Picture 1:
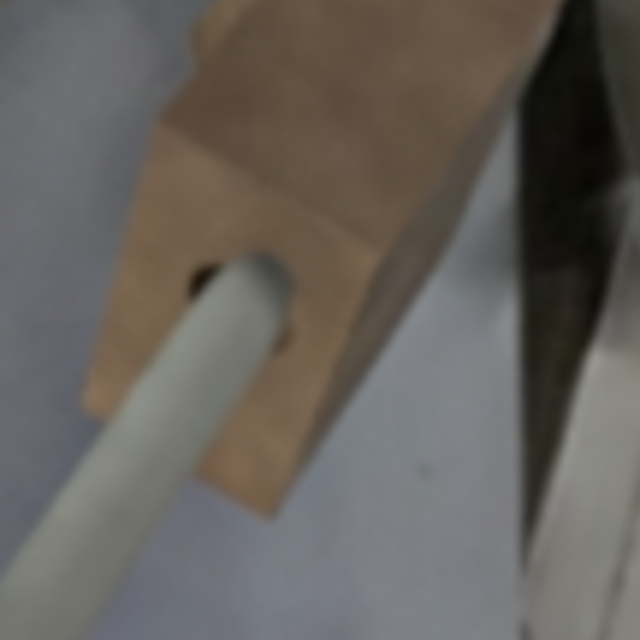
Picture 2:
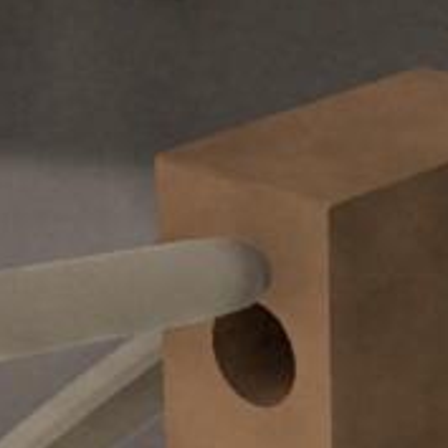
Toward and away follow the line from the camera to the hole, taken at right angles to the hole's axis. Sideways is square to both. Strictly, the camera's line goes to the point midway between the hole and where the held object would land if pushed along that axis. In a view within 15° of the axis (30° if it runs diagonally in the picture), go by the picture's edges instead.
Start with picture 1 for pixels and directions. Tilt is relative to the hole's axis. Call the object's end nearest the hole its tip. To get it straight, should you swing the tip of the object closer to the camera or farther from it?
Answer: closer

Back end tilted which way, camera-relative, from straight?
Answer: Toward the camera.

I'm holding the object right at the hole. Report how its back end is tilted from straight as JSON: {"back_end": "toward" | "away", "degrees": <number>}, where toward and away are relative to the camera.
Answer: {"back_end": "toward", "degrees": 10}

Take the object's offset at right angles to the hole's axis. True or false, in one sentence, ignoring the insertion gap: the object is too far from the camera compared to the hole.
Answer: False, it is not too far from the camera.

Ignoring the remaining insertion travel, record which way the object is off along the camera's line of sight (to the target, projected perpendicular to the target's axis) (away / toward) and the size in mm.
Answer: Toward, 9 mm

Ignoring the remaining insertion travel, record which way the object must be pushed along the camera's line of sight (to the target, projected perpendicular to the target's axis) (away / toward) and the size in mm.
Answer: Away, 9 mm
